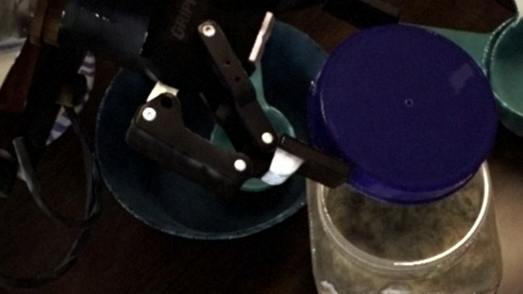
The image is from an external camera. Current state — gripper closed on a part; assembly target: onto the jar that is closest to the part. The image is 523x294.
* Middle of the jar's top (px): (401, 185)
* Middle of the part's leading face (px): (398, 117)
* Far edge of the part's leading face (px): (402, 37)
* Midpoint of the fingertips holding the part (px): (393, 109)
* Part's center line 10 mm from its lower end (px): (404, 109)
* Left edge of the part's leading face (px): (307, 103)
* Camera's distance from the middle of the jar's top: 44.2 cm
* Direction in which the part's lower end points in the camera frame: [-0.10, 0.35, 0.93]
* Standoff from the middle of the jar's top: 21.1 mm
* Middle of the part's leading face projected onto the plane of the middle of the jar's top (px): (397, 137)
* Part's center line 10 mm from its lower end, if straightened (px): (398, 107)
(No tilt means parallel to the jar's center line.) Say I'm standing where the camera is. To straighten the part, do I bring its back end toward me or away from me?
Away
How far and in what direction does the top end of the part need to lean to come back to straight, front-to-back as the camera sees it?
2° away from the camera
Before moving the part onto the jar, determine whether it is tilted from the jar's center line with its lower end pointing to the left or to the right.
Left
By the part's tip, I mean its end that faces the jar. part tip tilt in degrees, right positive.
-17
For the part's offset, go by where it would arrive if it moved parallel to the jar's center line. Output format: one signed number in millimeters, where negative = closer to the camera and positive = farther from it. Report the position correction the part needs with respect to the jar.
-27.9
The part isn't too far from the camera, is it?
Yes, it is.
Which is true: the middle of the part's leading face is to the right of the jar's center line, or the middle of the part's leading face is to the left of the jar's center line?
Left
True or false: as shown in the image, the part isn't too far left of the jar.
False
